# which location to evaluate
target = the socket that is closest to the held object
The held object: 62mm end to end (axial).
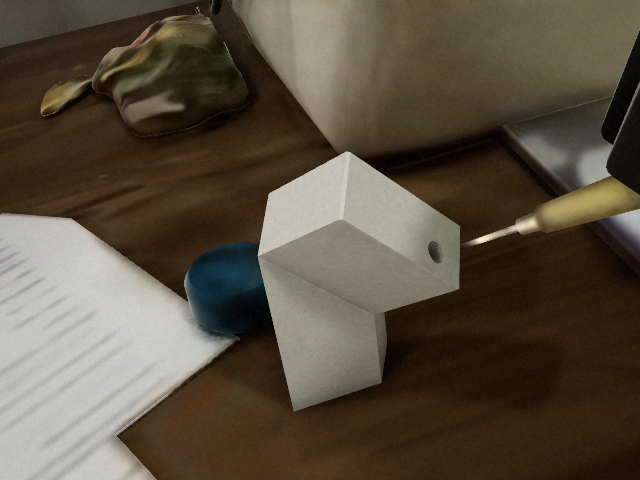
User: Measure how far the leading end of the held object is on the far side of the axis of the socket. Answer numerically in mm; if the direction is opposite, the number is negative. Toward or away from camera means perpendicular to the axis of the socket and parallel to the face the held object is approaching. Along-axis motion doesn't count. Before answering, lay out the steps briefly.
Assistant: Leading end at [459, 247], socket at [435, 252]
Gap along the axis ≈ 0.9 mm
Pushed straight in, it lands at [456, 248]
Its miss has a component of 20.6 px away from the camera
Scale that way ≈ 2.32 px/mm
Offset = 20.6 / 2.32 = 8.9 mm
Answer: 8.9
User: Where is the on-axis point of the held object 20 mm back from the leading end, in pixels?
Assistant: [533, 222]
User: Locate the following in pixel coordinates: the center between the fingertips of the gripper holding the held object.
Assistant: [631, 168]
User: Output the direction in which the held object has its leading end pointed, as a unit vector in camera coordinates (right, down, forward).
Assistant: [-0.70, 0.29, 0.65]
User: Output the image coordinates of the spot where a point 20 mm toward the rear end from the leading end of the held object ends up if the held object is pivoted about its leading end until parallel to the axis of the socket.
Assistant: [532, 221]
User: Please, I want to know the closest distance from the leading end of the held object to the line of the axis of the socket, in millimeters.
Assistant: 8.9
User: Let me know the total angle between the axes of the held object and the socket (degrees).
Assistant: 2
